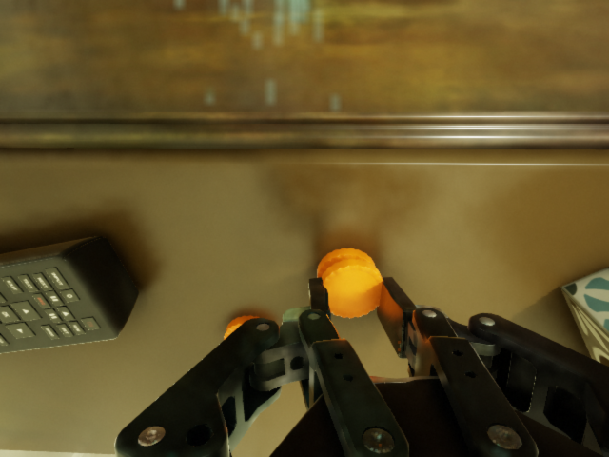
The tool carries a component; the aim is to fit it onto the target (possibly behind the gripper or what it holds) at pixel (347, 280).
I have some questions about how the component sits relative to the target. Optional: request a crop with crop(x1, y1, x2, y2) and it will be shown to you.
crop(290, 230, 400, 340)
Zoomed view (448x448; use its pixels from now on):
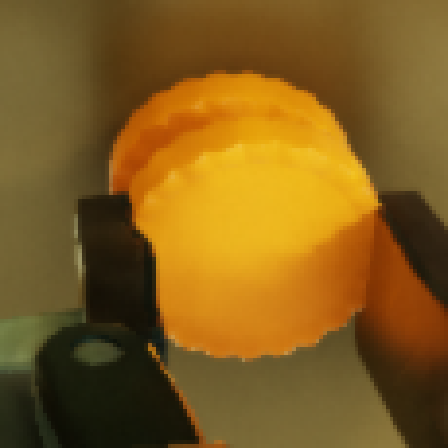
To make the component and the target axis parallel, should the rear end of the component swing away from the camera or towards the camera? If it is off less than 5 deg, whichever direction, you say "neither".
neither
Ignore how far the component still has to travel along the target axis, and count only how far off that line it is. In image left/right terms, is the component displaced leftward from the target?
No
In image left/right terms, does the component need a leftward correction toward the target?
Yes
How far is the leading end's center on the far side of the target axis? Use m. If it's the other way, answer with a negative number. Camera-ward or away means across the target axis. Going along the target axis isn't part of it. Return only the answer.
-0.002
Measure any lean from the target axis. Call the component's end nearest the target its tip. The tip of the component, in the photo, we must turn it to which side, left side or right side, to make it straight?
right
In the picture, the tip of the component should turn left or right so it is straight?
right
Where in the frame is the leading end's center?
(246, 223)
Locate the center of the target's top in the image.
(233, 203)
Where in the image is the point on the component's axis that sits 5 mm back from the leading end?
(252, 248)
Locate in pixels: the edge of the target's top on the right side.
(359, 190)
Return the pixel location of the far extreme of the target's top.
(244, 298)
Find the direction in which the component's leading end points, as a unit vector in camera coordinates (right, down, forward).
[-0.03, -0.45, 0.89]
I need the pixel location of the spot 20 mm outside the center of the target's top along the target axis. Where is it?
(245, 311)
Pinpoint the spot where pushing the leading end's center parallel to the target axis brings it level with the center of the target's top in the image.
(242, 189)
